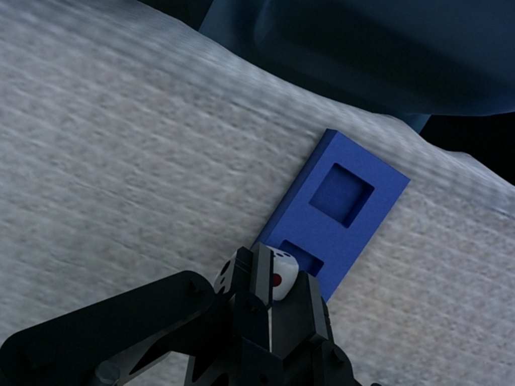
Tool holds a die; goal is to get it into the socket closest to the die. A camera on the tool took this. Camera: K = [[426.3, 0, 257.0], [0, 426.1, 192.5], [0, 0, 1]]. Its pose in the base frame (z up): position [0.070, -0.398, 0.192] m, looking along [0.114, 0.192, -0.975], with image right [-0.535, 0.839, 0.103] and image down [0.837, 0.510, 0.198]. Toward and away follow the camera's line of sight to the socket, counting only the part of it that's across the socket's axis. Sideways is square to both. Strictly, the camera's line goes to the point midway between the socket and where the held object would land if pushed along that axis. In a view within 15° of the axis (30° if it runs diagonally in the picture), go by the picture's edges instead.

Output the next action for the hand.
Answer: Roll the die 10° clockwise, as seen from its back end. Shift the die 7.7 mm right and 7.6 mm farther from the camera. Then slide it straight in.

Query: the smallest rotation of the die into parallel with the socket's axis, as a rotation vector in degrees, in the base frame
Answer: [-1, 0, 0]

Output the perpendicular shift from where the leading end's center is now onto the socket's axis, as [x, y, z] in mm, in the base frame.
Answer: [-1.9, 10.7, 0.0]

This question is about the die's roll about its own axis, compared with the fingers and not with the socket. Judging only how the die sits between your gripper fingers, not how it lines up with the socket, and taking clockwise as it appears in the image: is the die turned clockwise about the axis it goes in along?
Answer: No

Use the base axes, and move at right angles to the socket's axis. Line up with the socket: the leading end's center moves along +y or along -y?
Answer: +y

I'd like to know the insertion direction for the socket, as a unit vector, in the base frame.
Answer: [0.00, 0.00, -1.00]

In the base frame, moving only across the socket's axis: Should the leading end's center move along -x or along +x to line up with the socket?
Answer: -x

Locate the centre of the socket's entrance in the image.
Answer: [291, 271]

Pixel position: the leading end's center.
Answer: [269, 265]

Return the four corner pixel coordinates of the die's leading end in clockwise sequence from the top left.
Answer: [259, 242], [294, 254], [279, 287], [245, 275]

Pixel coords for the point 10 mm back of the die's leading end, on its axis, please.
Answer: [272, 274]

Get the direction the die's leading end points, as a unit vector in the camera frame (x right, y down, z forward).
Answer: [-0.09, -0.20, 0.98]

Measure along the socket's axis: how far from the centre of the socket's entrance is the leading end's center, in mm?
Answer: 2.8 mm

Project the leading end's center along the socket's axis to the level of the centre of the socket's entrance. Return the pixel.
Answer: [269, 262]
